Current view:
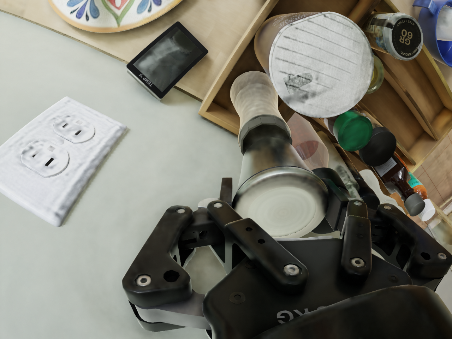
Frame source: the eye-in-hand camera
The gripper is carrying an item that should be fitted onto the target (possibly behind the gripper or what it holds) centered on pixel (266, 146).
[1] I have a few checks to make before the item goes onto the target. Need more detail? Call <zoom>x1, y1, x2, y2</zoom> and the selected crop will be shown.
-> <zoom>180, 100, 350, 270</zoom>
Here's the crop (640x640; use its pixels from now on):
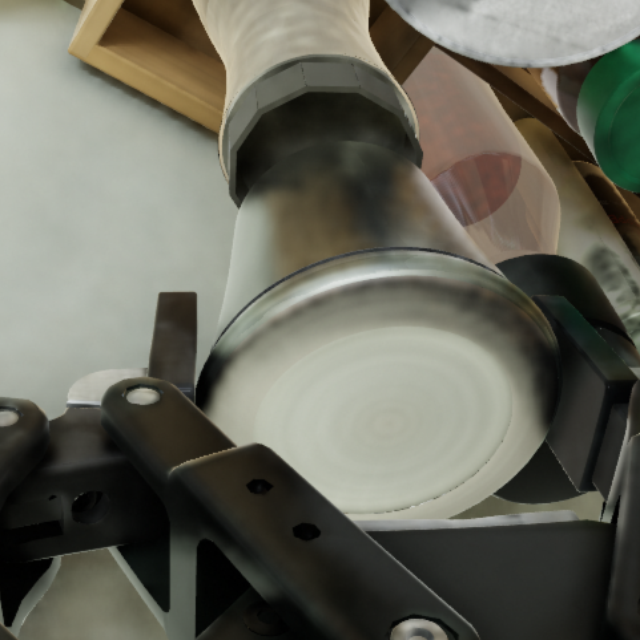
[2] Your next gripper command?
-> Tilt the item's rear end 2° to the far side, pivoting on its leading end. Move the item 14.1 mm to the near side. Then slide it straight on.
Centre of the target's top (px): (326, 173)
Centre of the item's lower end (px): (339, 235)
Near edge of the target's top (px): (306, 86)
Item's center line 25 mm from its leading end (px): (355, 302)
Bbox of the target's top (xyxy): [228, 85, 421, 252]
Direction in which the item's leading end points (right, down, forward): [0.03, -0.56, 0.83]
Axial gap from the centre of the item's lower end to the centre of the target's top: 4.4 mm
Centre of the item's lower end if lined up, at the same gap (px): (328, 184)
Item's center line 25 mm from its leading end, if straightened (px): (354, 306)
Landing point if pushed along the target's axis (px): (337, 224)
